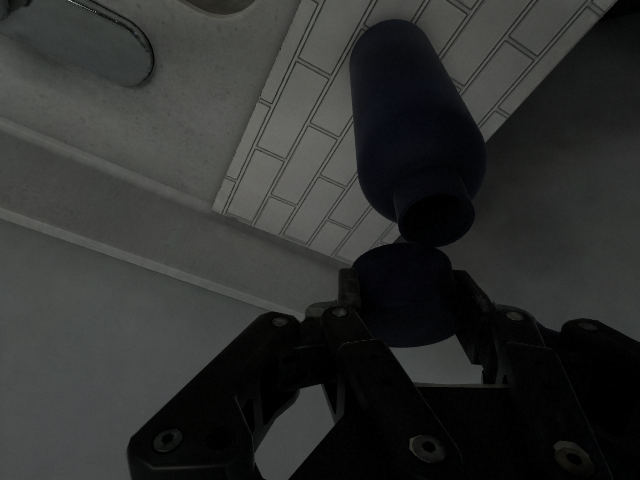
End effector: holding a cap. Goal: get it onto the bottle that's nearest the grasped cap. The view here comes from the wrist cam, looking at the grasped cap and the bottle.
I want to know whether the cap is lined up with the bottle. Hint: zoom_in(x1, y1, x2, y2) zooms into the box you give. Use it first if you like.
zoom_in(270, 160, 510, 400)
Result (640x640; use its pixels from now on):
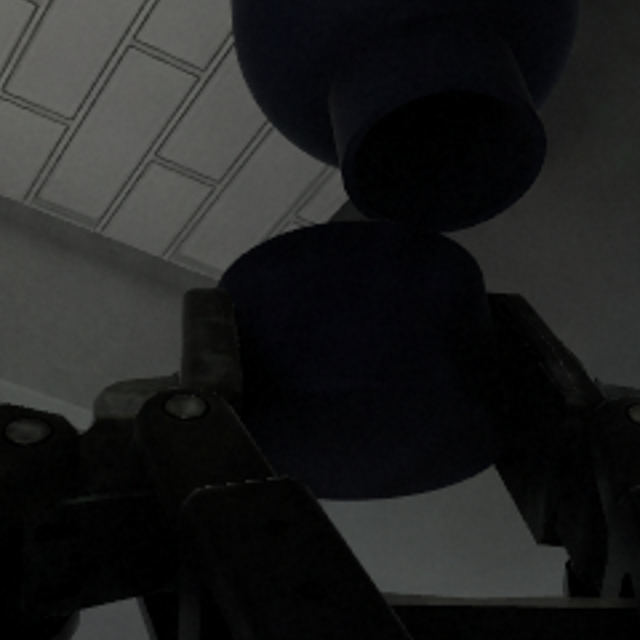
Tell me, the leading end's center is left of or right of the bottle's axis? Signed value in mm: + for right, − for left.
-20.4
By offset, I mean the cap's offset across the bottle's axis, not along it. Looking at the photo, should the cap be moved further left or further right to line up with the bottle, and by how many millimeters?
Further right, 20.4 mm
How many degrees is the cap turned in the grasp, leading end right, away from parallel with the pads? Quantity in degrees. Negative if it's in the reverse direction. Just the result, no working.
0
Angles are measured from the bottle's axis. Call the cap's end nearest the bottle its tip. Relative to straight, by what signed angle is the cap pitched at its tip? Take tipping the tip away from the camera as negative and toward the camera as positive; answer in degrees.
+11°
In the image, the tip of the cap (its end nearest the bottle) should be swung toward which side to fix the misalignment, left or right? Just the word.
left
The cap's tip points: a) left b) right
b
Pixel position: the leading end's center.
(346, 292)
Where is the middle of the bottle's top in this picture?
(442, 162)
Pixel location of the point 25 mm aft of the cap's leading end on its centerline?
(361, 437)
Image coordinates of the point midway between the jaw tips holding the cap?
(346, 341)
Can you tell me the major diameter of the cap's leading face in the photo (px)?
269 px
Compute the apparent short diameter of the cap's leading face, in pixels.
136 px
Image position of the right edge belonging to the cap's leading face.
(482, 272)
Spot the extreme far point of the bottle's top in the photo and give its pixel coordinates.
(454, 231)
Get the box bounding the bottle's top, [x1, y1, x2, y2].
[342, 81, 546, 234]
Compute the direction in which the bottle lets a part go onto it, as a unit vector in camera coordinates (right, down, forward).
[0.02, -0.69, 0.73]
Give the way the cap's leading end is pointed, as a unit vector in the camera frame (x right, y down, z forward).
[0.03, -0.81, 0.58]
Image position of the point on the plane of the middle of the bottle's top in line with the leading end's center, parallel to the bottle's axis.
(325, 164)
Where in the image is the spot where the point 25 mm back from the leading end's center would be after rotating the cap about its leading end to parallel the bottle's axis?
(367, 420)
